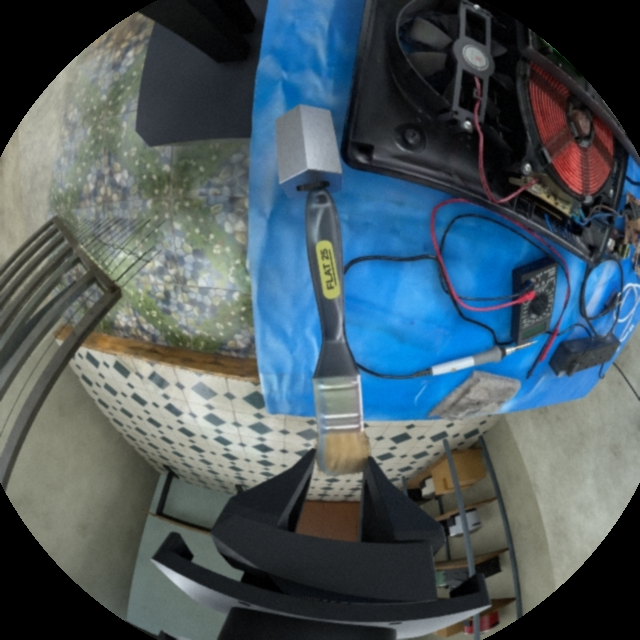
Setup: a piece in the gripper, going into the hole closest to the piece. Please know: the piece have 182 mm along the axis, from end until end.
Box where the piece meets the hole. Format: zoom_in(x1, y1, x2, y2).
zoom_in(240, 170, 400, 330)
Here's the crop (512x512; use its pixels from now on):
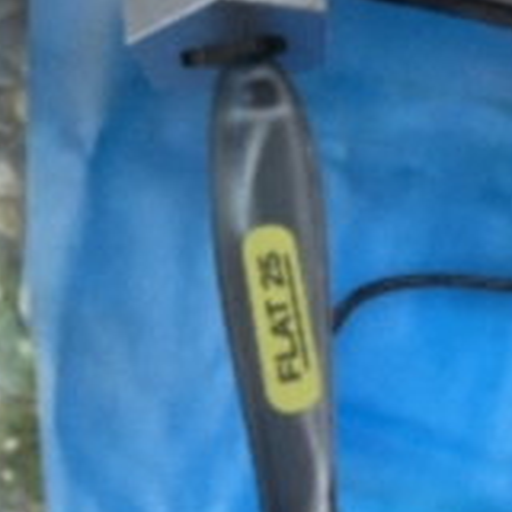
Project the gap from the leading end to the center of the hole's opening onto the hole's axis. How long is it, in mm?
0.6 mm
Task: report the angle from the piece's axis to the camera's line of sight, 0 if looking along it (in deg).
56.9 deg
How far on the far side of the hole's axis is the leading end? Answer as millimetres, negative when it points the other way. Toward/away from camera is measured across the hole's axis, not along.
0.2
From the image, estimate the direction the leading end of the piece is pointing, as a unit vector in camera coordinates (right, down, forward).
[-0.10, -0.99, 0.04]
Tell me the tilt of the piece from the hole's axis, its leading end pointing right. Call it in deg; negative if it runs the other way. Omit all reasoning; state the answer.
0.4
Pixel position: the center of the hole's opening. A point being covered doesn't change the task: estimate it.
[233, 52]
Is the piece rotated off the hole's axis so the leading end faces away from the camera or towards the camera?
Away
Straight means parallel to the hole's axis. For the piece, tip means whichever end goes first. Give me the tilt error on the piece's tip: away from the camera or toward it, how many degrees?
Away from the camera, 5.4°
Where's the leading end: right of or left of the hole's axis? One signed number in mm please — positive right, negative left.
2.8
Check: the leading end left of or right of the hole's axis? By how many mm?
Right, 2.8 mm
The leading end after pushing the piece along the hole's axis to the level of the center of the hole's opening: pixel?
[247, 50]
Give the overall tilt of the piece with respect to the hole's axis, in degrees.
5.4 deg
